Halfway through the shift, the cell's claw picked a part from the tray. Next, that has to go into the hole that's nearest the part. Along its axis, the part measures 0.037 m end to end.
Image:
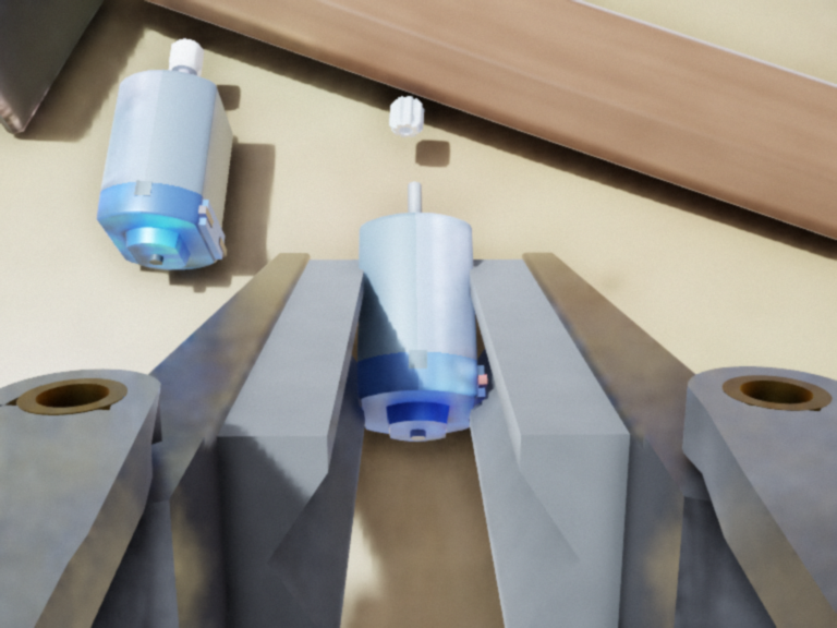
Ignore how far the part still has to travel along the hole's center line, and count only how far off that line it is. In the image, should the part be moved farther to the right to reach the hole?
No
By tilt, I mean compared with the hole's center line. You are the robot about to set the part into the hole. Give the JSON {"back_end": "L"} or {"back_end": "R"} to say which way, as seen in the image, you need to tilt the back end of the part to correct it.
{"back_end": "L"}
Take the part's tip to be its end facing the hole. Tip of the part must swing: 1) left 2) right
2
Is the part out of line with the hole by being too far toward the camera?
Yes
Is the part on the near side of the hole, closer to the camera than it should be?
Yes
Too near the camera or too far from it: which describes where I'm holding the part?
Too near the camera.
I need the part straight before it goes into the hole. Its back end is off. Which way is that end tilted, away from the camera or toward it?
Toward the camera.
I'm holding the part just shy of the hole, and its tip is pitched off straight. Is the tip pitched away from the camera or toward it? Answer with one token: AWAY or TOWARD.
AWAY
